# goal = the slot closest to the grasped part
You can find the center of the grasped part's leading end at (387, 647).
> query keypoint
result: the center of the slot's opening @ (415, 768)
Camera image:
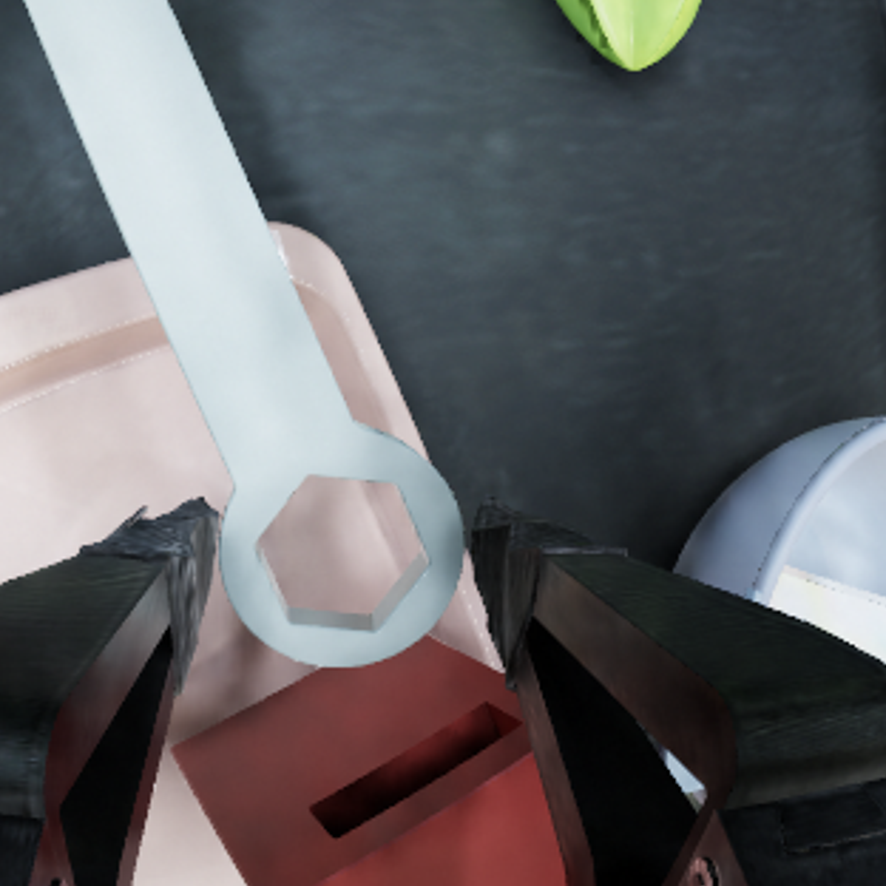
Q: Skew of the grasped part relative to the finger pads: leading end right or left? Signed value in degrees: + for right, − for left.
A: 25.6

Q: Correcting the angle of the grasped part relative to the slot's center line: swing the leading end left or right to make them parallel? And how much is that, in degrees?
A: left, 1.1°

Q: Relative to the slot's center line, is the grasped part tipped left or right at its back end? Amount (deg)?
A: left, 1.1°

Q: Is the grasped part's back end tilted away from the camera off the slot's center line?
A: yes

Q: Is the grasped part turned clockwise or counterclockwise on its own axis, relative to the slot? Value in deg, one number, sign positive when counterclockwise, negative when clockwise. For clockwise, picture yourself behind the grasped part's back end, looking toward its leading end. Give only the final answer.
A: -17.0

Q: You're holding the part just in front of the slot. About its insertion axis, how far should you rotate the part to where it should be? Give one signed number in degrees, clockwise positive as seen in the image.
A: -17.0°

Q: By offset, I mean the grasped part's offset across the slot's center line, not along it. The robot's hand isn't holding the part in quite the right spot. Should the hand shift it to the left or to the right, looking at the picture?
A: It should shift it to the left.

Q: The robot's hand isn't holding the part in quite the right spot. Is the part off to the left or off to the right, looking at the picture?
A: It's off to the right.

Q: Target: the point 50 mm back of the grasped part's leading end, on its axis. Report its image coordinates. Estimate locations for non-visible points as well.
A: (258, 362)

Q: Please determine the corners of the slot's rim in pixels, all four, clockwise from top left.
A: (306, 807), (486, 701), (524, 723), (334, 840)

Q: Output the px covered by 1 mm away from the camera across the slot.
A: 3.0

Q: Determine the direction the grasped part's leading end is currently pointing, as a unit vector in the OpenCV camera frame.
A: [0.41, 0.91, 0.03]

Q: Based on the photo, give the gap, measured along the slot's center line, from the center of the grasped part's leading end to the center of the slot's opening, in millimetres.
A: 23.2 mm

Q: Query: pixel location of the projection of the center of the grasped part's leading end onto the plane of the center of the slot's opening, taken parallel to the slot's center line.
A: (436, 758)

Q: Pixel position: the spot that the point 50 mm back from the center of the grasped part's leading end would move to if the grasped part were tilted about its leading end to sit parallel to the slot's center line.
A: (264, 361)
